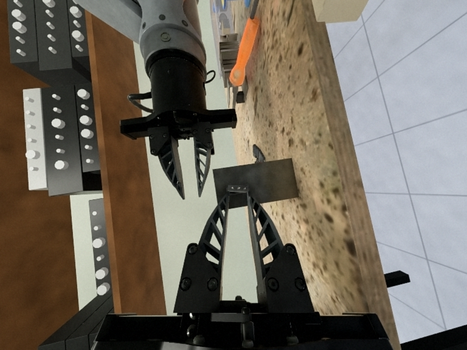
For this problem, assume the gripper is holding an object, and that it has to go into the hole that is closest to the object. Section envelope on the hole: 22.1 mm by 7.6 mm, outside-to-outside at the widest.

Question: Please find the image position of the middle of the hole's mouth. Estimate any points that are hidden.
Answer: (238, 189)
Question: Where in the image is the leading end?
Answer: (237, 189)
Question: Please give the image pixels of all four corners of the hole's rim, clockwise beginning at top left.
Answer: (228, 188), (246, 185), (247, 191), (229, 194)
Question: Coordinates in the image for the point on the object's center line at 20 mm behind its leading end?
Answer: (238, 188)
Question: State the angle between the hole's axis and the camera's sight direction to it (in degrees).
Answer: 6
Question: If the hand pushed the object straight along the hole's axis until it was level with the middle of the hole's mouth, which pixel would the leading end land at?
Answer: (236, 189)
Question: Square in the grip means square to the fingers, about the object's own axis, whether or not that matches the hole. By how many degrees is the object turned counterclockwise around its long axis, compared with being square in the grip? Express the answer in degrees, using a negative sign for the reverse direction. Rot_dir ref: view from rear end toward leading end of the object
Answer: -2
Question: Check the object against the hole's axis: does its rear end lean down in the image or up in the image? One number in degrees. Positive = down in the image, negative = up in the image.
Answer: -5
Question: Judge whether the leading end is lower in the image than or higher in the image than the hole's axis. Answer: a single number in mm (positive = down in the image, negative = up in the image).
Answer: 0.0
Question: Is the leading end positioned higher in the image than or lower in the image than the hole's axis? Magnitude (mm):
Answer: 0.0 mm
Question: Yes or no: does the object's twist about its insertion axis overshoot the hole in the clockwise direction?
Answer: Yes
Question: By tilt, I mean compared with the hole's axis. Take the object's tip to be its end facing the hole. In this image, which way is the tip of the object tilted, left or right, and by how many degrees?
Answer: Right, 4 degrees
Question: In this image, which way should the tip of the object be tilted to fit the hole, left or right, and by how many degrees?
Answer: Left, 4 degrees
